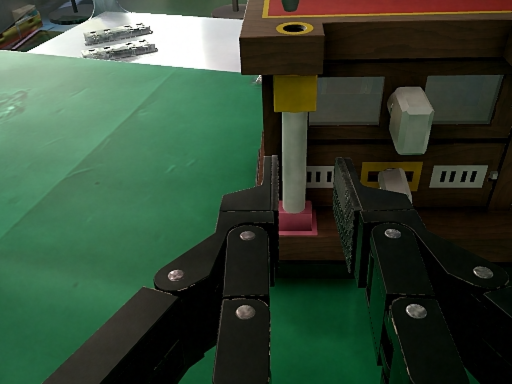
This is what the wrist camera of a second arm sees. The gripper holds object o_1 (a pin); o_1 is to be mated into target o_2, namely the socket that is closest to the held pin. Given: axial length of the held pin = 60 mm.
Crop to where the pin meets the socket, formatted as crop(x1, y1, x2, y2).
crop(240, 0, 340, 100)
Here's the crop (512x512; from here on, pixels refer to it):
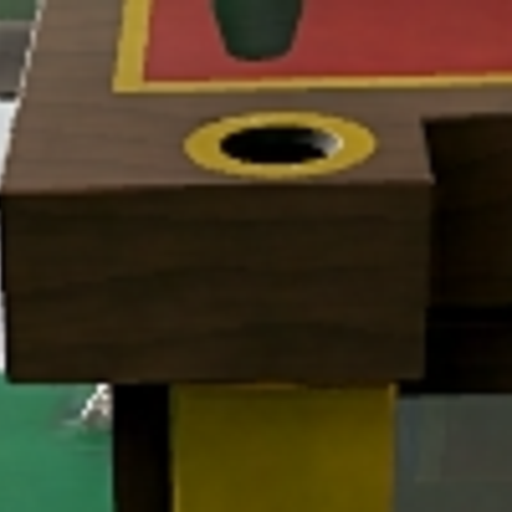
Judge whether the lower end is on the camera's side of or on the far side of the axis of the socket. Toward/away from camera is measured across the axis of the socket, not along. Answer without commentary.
camera's side
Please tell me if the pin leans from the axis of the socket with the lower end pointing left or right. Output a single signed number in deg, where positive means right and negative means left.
+1
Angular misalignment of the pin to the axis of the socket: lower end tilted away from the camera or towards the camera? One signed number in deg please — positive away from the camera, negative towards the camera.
-7
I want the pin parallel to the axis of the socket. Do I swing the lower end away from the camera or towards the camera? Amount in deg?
7 degrees away
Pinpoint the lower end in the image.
(258, 56)
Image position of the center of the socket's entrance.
(279, 144)
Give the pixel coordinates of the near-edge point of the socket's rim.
(279, 162)
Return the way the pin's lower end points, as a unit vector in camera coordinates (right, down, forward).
[0.05, 0.86, 0.51]
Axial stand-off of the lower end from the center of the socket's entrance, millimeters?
8 mm
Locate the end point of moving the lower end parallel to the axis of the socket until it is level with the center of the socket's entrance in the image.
(258, 173)
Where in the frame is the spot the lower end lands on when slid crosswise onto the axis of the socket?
(280, 28)
